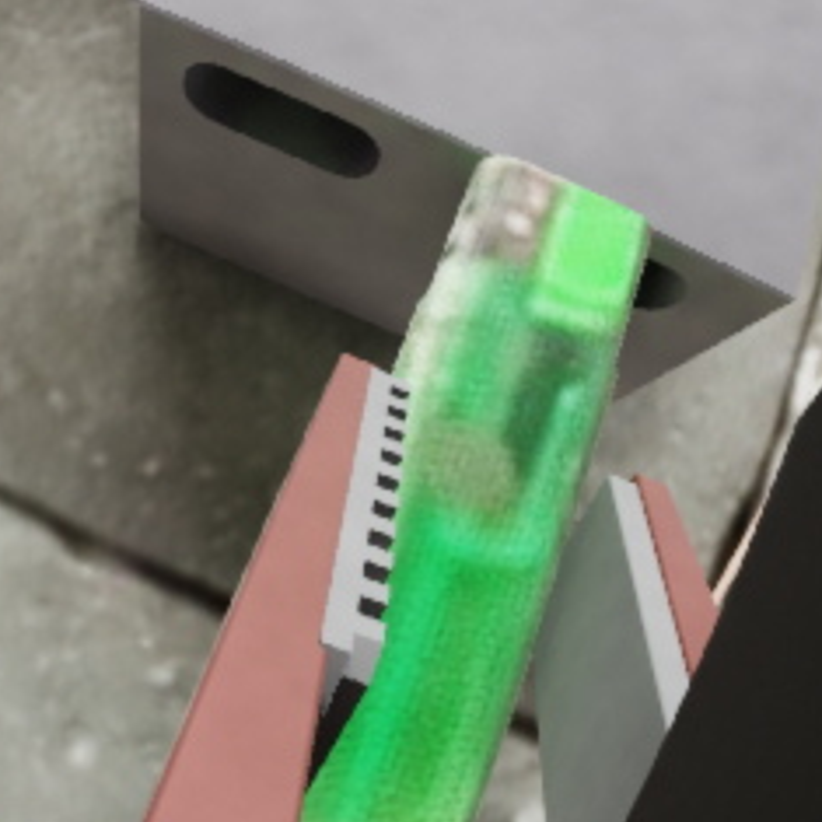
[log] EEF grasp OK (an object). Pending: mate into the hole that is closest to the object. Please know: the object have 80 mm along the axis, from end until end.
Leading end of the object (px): [562, 204]
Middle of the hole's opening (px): [588, 260]
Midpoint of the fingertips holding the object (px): [470, 502]
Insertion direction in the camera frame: [0.33, -0.86, 0.39]
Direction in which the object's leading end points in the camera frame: [0.32, -0.87, 0.38]
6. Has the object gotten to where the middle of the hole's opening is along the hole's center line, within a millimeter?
Yes
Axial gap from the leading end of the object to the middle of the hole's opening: 0.2 mm
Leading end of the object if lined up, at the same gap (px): [587, 262]
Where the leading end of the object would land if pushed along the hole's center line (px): [563, 202]
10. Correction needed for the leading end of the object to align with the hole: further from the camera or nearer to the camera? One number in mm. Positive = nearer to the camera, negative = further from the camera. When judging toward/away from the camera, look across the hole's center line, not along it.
-12.1
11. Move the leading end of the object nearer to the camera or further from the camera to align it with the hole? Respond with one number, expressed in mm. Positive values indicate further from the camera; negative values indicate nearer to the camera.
12.1
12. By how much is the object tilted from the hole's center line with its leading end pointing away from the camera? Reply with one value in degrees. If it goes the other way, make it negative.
0
